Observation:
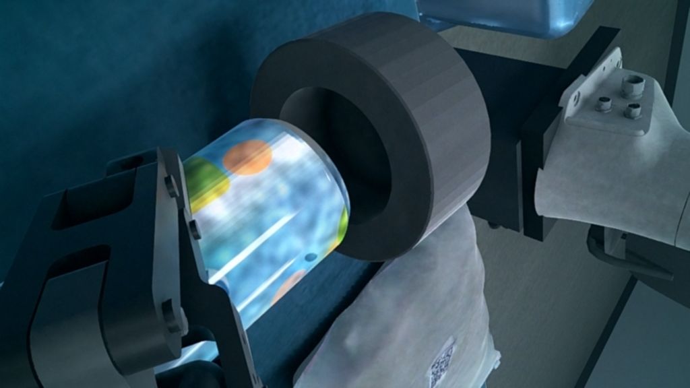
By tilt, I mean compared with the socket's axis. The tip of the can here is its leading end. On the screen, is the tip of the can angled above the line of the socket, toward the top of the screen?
Yes
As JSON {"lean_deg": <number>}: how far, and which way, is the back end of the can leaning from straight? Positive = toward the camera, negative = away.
{"lean_deg": -7}
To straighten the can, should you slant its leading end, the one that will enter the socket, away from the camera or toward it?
away
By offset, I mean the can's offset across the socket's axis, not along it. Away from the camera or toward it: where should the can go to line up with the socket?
Away from it
